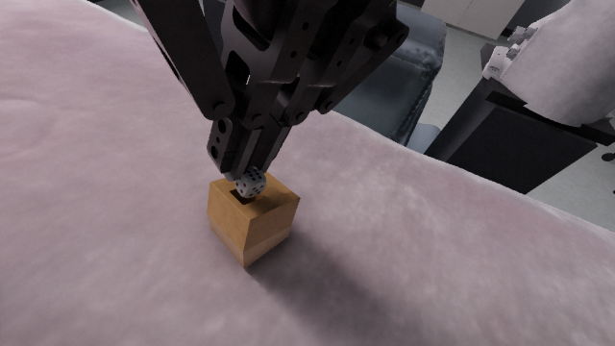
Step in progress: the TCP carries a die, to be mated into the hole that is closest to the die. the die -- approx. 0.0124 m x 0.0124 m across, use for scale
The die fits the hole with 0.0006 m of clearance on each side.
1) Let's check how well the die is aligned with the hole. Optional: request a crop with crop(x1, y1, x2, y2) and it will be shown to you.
crop(190, 140, 290, 240)
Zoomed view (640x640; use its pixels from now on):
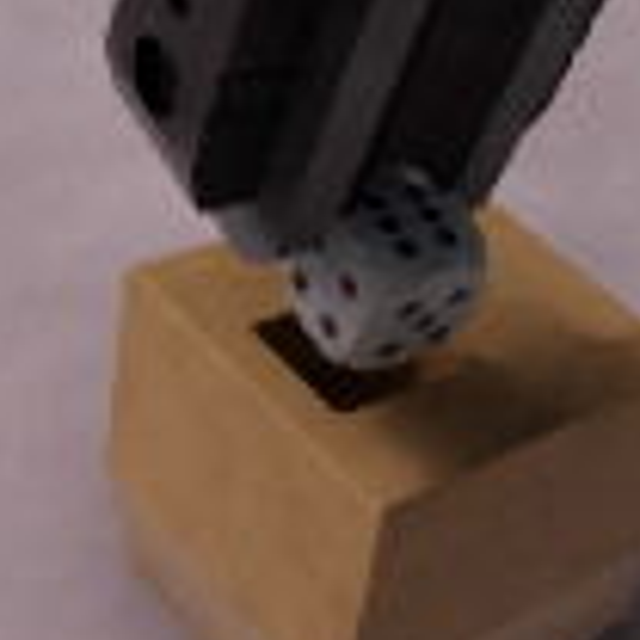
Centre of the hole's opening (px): (357, 346)
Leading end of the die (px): (363, 314)
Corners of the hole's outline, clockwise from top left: (246, 326), (372, 285), (466, 366), (341, 415)
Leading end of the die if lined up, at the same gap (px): (364, 315)
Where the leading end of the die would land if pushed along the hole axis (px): (357, 345)
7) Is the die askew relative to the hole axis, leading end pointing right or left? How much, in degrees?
Left, 10°
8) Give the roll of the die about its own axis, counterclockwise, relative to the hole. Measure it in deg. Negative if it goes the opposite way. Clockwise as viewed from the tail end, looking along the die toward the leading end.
-3
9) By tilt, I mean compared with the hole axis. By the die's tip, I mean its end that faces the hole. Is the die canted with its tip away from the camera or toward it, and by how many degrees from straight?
Tip away from the camera, 11°
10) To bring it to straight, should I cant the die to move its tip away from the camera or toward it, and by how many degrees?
Tip toward the camera, 11°
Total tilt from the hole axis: 15°
